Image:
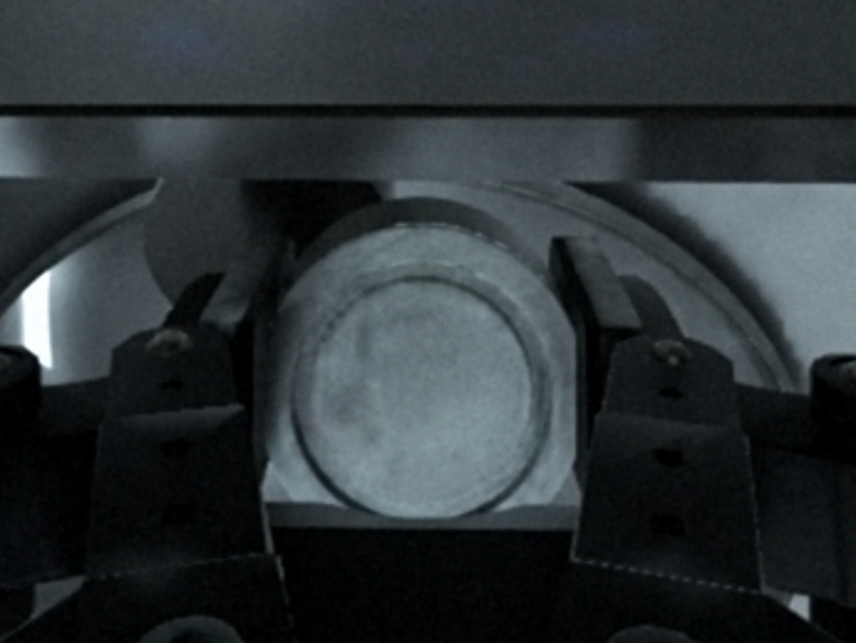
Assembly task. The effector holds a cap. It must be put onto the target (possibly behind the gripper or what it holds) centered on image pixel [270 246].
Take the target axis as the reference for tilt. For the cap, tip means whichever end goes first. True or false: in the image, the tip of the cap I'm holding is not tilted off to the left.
True

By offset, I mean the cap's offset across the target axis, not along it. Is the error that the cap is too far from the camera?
No

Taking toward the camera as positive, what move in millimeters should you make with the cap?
-6.3 mm

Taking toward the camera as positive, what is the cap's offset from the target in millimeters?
6.3 mm

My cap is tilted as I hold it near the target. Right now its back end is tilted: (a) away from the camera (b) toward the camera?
b

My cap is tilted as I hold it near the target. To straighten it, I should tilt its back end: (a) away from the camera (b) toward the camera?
a

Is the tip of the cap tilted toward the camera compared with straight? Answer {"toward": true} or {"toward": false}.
{"toward": false}

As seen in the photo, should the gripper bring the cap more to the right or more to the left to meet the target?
It should bring it more to the left.

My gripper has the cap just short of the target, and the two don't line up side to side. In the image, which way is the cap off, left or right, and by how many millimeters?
Right, 22.8 mm
